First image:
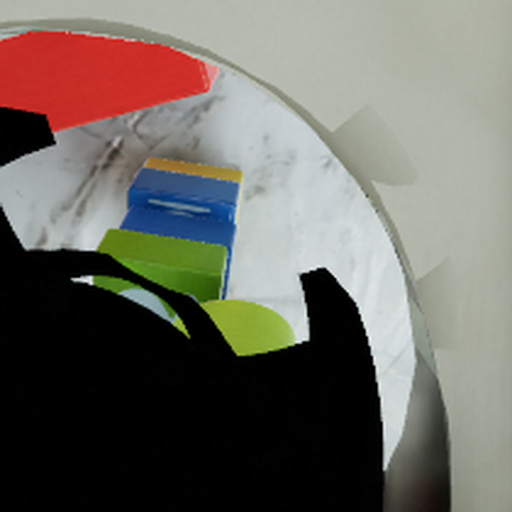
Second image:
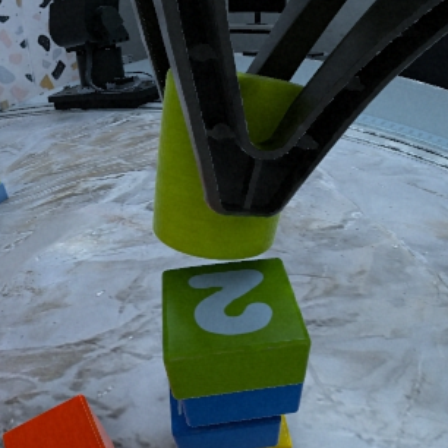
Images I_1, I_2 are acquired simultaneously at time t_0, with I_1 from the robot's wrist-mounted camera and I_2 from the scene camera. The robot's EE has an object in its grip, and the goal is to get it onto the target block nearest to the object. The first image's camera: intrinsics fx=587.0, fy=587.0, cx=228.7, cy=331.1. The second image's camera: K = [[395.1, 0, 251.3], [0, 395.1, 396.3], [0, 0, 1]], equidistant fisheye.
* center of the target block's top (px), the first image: [153, 318]
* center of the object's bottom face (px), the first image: [231, 341]
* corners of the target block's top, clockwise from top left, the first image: [90, 255], [221, 274], [209, 374], [94, 357]
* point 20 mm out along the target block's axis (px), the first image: [133, 376]
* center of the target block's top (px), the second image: [229, 300]
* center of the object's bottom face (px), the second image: [213, 232]
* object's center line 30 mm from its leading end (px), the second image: [234, 107]
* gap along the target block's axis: 5.4 mm
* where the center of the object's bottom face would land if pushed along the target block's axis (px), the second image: [214, 251]
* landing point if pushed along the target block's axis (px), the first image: [234, 327]

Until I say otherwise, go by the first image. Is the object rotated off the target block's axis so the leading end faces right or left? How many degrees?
left, 6.9°

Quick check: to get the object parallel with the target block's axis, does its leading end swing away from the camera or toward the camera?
away
